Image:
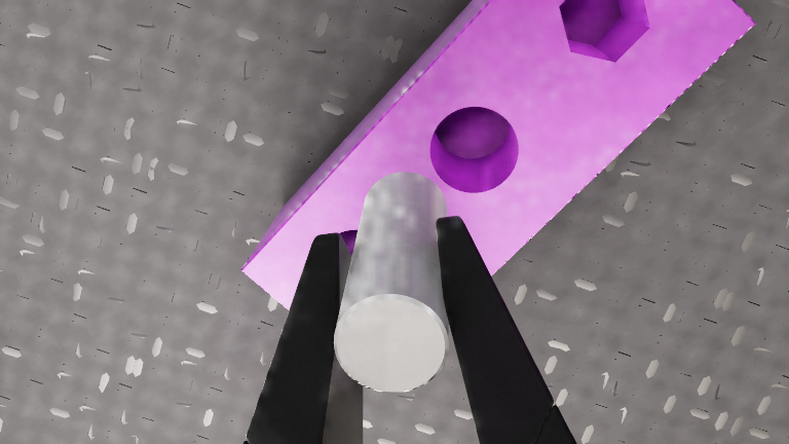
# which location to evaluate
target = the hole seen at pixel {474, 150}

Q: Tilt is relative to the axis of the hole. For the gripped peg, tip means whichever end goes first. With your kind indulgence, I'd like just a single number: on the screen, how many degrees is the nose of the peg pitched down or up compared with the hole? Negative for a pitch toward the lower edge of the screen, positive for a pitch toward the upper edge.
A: +6°

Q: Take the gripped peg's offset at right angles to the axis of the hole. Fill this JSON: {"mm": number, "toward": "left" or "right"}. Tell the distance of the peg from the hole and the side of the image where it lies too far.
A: {"mm": 13.0, "toward": "left"}

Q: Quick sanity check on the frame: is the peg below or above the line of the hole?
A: Below

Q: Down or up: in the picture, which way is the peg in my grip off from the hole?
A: down
